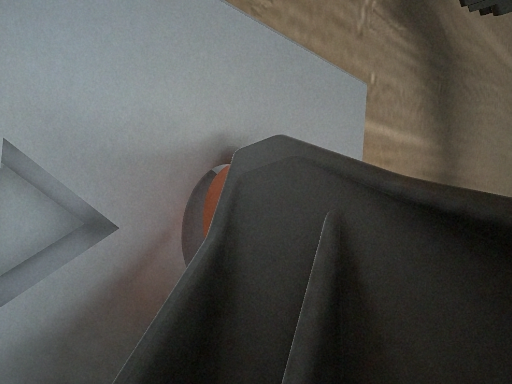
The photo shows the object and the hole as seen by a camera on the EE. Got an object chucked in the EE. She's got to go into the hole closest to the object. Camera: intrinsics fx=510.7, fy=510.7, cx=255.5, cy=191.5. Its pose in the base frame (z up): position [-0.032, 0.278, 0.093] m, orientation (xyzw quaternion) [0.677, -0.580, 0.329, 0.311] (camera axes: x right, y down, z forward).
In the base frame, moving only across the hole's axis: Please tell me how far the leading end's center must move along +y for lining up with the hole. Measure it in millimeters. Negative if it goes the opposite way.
+1.4

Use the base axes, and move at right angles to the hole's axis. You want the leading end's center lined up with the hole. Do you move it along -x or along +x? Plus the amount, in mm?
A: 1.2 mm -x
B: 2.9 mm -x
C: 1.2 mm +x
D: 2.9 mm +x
B

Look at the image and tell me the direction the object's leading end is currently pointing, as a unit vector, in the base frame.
[-0.06, -0.03, -1.00]

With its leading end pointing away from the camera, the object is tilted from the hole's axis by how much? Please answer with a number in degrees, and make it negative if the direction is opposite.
+1

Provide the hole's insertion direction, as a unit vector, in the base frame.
[0.00, 0.00, -1.00]

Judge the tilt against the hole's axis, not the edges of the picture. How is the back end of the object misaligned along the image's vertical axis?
Tilted up

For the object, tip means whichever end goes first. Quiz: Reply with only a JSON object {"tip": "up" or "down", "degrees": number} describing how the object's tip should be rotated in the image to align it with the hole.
{"tip": "up", "degrees": 3}

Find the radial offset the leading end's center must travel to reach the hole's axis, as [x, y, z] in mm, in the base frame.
[-2.9, 1.4, 0.0]

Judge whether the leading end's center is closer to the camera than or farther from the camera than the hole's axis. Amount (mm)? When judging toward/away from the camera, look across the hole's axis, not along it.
1.4 mm farther

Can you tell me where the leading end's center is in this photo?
(241, 219)

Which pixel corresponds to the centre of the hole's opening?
(227, 229)

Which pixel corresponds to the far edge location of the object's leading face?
(274, 222)

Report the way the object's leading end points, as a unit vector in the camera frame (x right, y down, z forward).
[-0.80, 0.02, 0.60]

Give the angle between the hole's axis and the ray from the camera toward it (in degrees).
51

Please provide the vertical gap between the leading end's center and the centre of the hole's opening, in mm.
2.8

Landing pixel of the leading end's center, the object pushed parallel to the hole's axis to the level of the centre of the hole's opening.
(232, 218)
